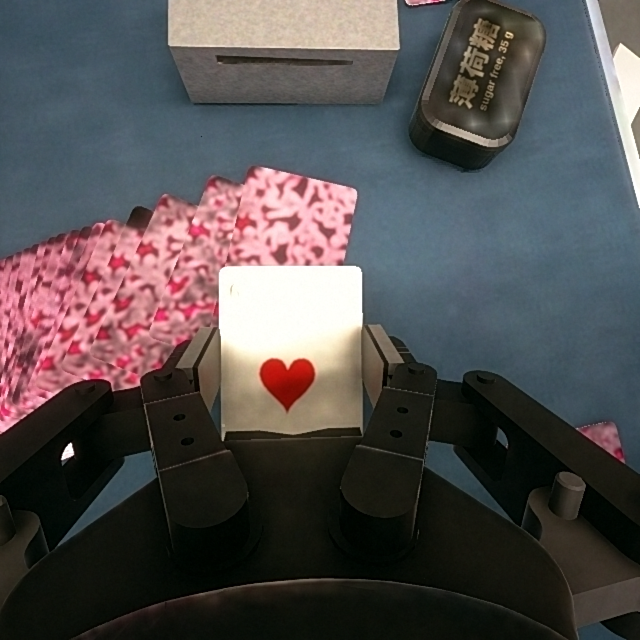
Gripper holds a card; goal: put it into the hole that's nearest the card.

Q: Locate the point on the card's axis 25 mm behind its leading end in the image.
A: [291, 329]
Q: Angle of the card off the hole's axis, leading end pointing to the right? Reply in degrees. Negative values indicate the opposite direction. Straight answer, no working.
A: +1
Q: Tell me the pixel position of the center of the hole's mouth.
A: [285, 62]
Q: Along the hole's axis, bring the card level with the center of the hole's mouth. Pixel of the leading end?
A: [285, 43]
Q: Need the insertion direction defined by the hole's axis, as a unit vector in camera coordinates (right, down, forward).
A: [-0.03, -0.99, 0.10]
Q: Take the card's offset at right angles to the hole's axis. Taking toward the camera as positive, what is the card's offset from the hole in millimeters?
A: 10.3 mm
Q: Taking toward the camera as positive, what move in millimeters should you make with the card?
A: -10.3 mm
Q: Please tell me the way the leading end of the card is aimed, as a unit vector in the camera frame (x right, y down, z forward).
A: [-0.01, -1.00, -0.04]
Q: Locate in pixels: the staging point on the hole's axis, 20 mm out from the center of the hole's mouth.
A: [286, 104]
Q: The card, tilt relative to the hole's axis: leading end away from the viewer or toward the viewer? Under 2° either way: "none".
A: toward
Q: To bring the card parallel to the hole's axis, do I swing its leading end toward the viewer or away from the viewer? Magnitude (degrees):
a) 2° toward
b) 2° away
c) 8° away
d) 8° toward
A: c
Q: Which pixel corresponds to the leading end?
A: [291, 266]
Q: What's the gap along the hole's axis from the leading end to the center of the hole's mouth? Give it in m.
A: 0.0957 m
